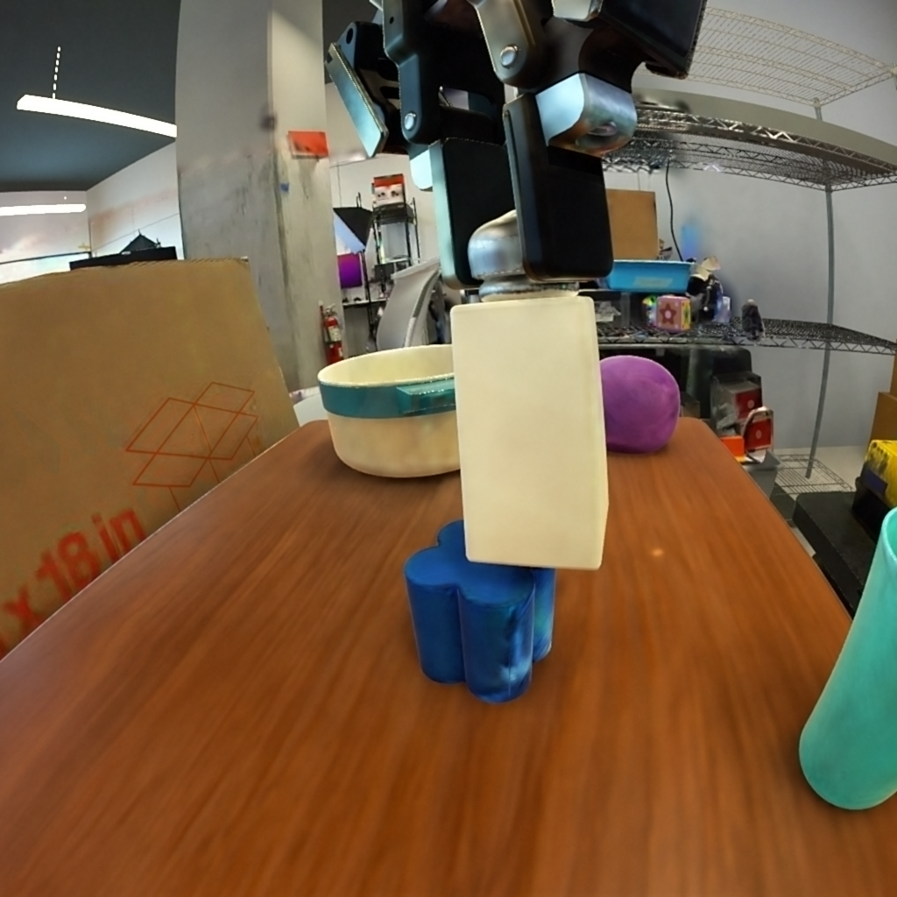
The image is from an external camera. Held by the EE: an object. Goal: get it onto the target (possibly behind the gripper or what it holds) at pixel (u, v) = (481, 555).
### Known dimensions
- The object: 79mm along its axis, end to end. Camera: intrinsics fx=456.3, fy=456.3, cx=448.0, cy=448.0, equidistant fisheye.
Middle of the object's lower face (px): (544, 532)
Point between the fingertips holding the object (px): (526, 280)
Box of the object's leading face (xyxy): [465, 502, 608, 573]
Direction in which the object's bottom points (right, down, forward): [0.11, 0.95, 0.30]
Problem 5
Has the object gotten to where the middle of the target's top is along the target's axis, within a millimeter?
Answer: No
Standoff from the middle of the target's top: 8.8 mm
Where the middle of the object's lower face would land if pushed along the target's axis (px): (543, 560)
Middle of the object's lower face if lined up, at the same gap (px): (479, 528)
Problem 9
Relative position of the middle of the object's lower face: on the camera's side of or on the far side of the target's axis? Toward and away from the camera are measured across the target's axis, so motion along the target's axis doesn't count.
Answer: Camera's side
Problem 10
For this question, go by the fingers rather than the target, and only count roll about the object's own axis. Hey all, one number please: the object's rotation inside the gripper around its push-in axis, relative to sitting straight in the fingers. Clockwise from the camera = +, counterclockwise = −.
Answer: -34°
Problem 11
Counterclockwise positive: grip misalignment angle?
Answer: +34°
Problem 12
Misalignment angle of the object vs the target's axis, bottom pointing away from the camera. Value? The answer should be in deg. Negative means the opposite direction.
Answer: -4
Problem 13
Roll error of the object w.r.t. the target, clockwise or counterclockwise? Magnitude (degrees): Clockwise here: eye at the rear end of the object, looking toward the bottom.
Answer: Counterclockwise, 11 degrees
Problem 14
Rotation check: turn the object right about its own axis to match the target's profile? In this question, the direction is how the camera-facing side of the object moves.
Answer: No
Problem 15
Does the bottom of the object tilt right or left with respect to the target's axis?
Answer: Right
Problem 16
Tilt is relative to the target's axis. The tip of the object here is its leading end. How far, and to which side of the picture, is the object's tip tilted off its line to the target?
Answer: 2° to the right
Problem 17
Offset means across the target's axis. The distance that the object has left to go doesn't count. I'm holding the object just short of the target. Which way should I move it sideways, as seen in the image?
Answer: Left.
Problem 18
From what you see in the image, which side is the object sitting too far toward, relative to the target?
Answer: The right
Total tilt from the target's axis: 4 degrees
